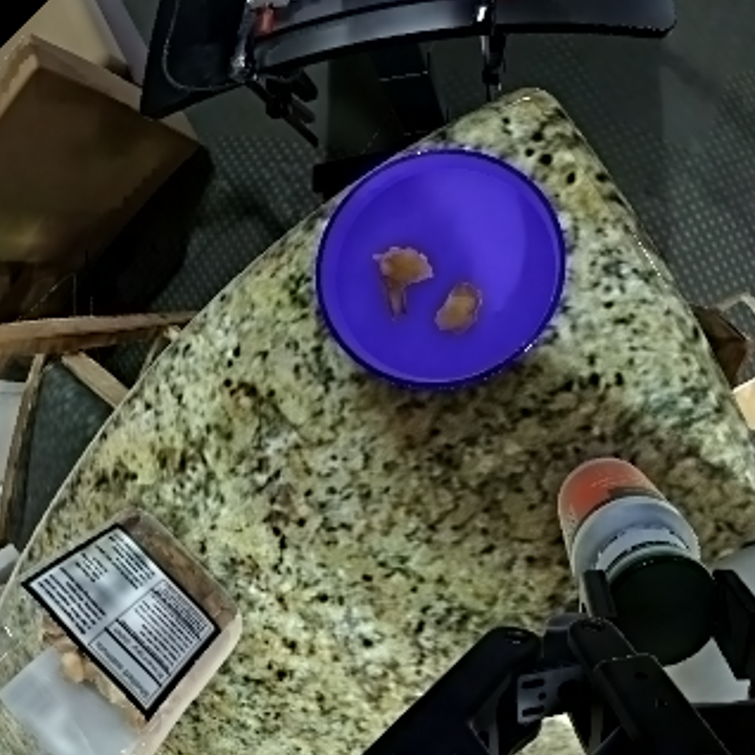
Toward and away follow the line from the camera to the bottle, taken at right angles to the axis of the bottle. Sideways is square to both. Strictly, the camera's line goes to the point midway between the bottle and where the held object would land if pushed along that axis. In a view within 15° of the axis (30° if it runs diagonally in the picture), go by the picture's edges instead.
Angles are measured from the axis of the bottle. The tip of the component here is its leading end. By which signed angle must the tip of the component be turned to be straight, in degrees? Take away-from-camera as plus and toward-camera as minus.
-6°
